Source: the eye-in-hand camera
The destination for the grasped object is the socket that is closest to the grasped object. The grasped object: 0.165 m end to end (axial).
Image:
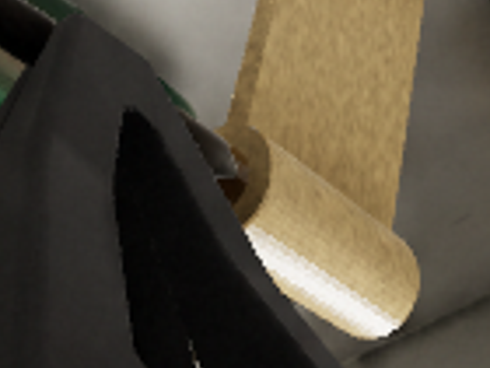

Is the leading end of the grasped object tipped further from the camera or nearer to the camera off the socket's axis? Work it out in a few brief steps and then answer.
Leading end at (232, 172)
30 mm back along its center line: (86, 73)
If it were straight, that would be at (99, 78)
The difference has a component of 14.7 px further from the camera
At about 4.92 px/mm, that's 14.7 / 4.92 = 3.0 mm
Its tail end leans asin(3.0 / 30) = 6° that way, so its leading end points nearer to the camera
Answer: nearer
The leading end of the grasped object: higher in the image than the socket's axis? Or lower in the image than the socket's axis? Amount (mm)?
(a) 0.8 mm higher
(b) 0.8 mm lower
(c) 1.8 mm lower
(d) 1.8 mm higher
d
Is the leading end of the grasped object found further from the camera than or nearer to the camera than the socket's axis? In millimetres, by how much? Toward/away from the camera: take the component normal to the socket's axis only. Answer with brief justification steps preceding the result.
Leading end at (232, 172), socket at (221, 179)
Gap along the axis ≈ 1.4 mm
Pushed straight in, it lands at (238, 176)
Its miss has a component of 12.5 px nearer to the camera
Scale that way ≈ 5.2 px/mm
Offset = 12.5 / 5.2 = 2.4 mm
Answer: 2.4 mm nearer
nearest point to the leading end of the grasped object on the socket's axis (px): (215, 176)
